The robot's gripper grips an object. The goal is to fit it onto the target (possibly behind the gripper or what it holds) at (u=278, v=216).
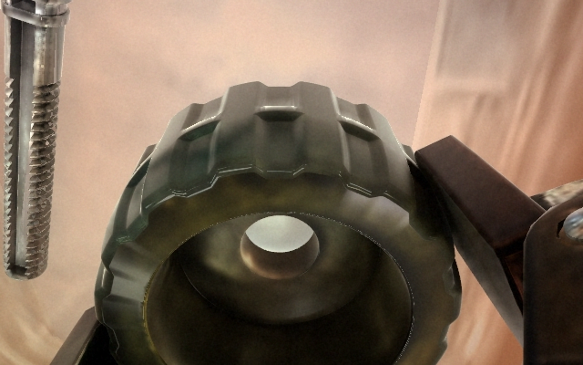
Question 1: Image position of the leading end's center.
[279, 220]
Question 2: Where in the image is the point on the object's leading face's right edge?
[423, 230]
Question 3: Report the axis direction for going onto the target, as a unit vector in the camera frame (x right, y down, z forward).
[0.03, -0.49, 0.87]
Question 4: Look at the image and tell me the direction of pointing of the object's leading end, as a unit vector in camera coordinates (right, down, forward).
[-0.02, -0.49, 0.87]
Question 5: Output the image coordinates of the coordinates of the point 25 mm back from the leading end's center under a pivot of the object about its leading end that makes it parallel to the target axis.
[271, 305]
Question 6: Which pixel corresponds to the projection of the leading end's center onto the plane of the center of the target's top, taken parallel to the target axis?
[280, 215]
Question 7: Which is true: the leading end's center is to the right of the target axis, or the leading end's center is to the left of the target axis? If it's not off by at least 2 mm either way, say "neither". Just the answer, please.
neither
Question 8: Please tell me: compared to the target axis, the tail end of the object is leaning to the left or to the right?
right
